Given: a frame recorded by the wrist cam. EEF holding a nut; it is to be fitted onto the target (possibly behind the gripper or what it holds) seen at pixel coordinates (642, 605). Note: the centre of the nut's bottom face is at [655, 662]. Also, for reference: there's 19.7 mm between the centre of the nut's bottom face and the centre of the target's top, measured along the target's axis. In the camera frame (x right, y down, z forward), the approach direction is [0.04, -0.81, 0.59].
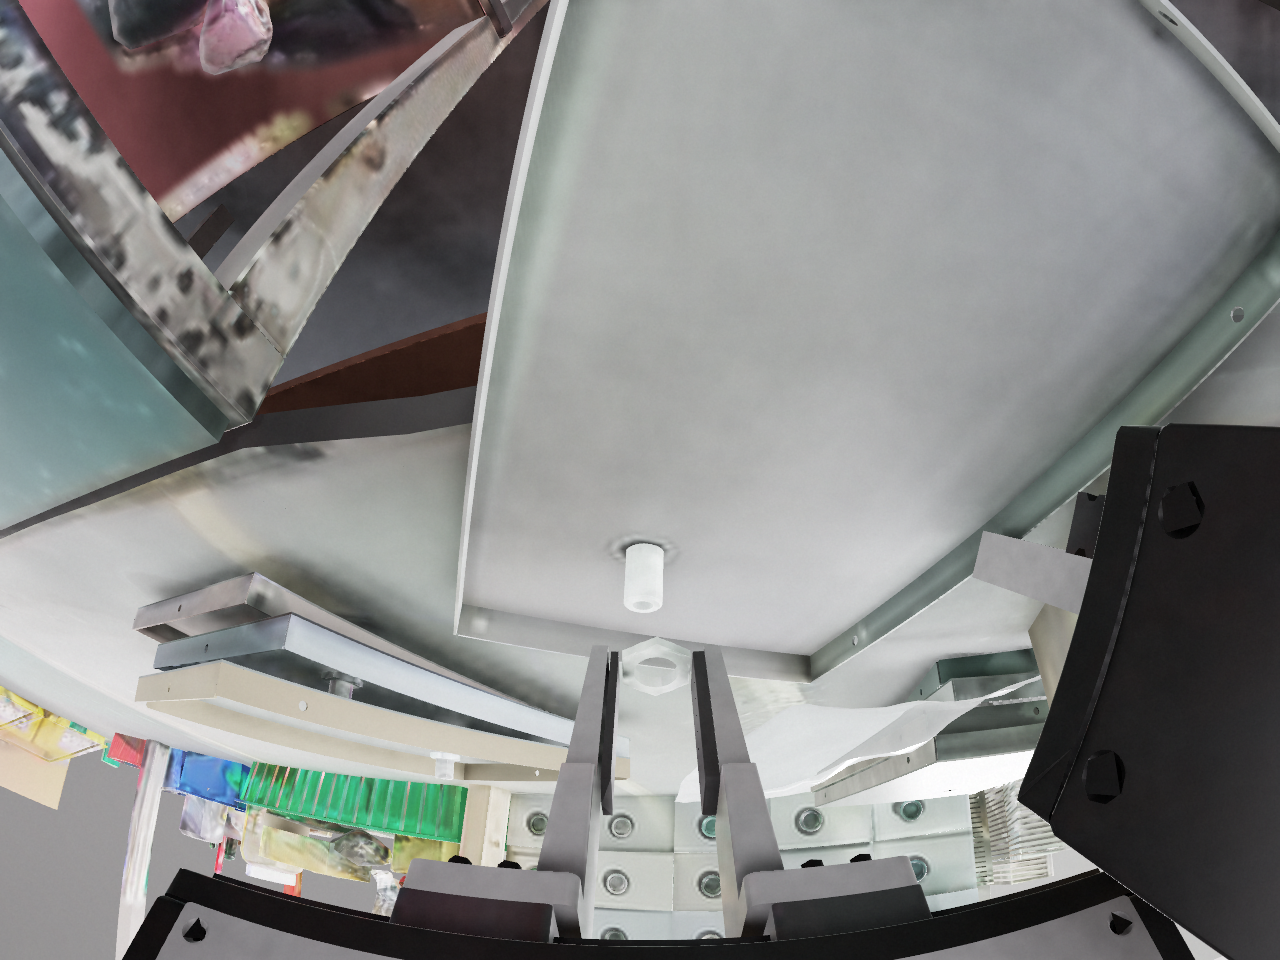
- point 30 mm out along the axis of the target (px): [638, 707]
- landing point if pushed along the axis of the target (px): [657, 594]
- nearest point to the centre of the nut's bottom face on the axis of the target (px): [640, 671]
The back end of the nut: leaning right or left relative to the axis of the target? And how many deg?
2° right
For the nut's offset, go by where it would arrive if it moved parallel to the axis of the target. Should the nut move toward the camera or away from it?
away
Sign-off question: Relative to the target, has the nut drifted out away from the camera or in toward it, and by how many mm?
In toward the camera, 7.5 mm
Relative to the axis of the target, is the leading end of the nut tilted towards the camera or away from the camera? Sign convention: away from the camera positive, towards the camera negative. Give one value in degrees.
+24
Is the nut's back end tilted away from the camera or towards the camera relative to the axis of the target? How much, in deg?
24° towards
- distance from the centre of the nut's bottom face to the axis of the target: 8.5 mm
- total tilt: 24°
